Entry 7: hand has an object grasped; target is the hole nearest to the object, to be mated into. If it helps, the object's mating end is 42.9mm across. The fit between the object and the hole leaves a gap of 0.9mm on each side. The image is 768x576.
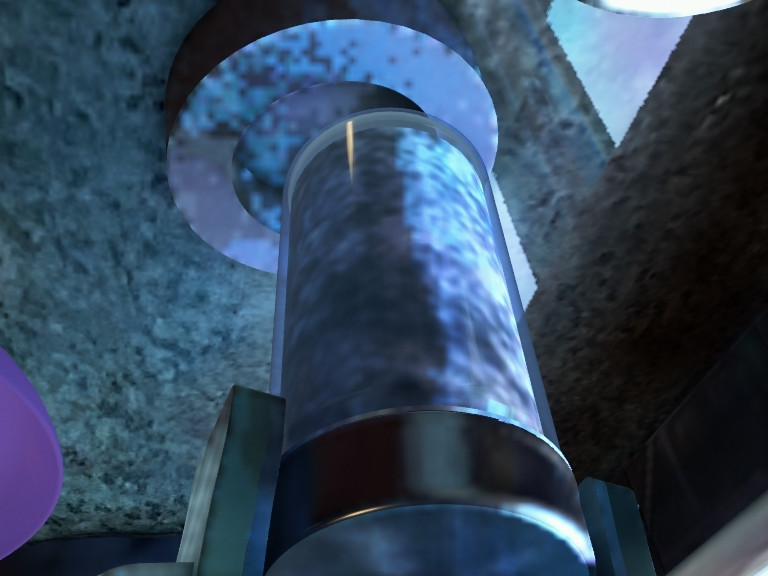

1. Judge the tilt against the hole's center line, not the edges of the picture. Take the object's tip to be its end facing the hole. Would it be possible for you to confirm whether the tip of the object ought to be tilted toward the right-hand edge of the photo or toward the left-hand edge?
It ought to be tilted toward the left-hand edge.

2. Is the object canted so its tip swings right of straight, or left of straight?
Right

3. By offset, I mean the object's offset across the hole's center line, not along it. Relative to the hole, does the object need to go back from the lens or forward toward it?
Forward toward the lens, 2.7 mm.

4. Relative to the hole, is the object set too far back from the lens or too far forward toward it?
Too far back from the lens, 2.7 mm.

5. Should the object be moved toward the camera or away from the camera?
toward the camera

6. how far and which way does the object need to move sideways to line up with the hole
8.9 mm left

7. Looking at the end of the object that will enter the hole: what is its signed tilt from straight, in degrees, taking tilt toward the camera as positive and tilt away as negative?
-10°

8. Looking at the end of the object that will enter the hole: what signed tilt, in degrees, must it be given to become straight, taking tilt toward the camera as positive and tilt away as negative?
10°

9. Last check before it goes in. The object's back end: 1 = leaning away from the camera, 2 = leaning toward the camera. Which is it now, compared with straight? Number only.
2
